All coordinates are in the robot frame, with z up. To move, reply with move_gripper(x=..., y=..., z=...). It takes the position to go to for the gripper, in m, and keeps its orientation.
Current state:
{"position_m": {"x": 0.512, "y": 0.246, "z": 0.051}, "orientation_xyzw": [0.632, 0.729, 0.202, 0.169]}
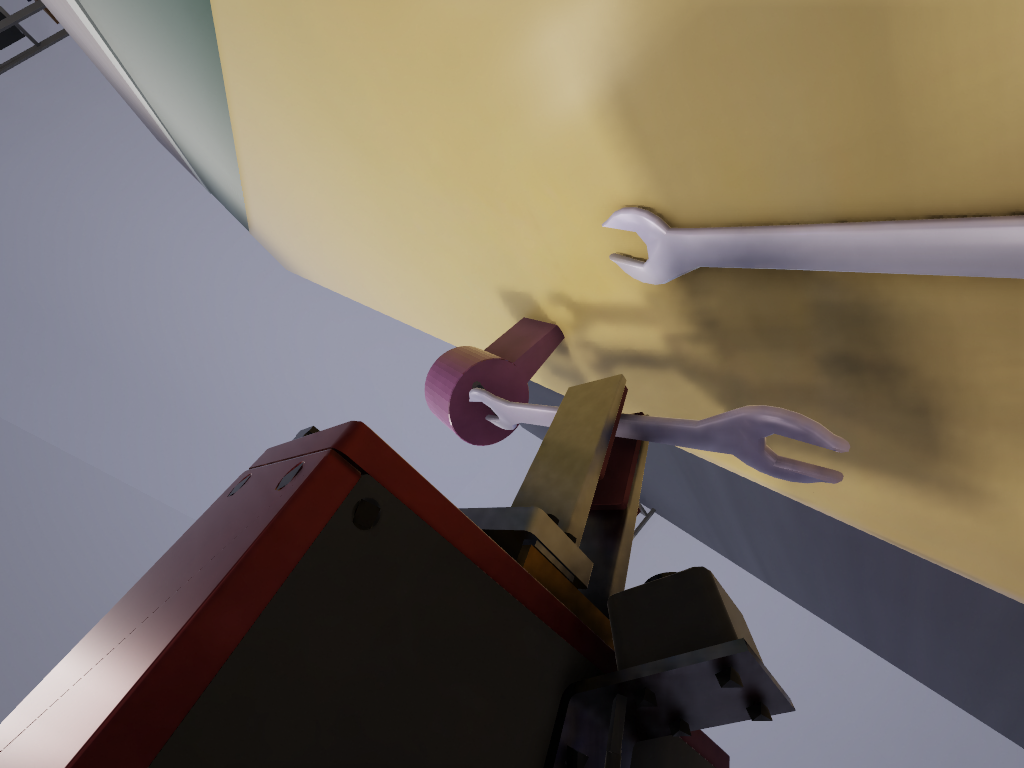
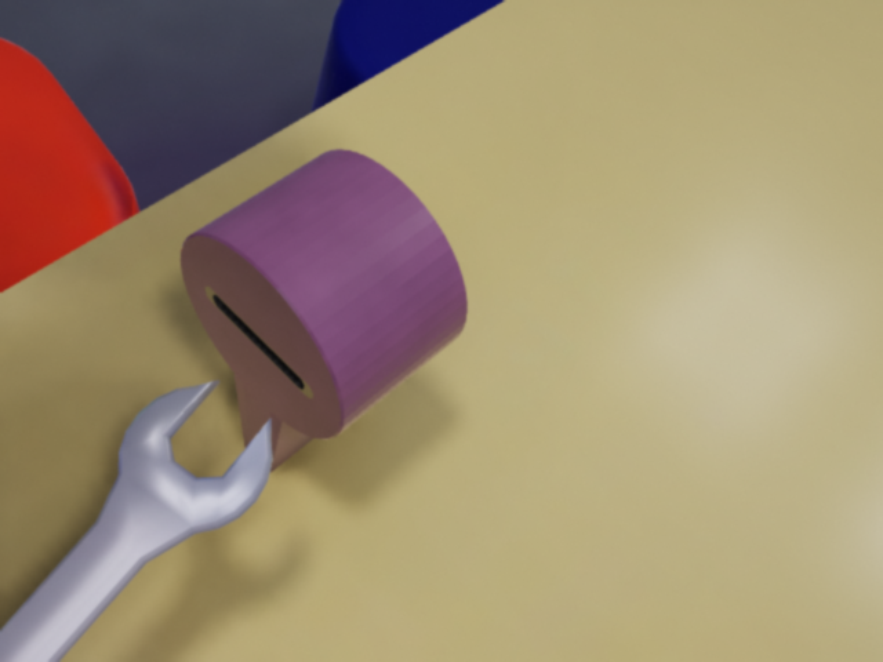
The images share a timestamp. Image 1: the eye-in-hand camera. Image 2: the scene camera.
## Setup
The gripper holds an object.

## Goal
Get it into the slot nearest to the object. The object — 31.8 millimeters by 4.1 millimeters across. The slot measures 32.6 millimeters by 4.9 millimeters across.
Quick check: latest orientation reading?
[0.632, 0.729, 0.202, 0.169]

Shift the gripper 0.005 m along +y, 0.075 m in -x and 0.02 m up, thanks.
move_gripper(x=0.437, y=0.251, z=0.071)
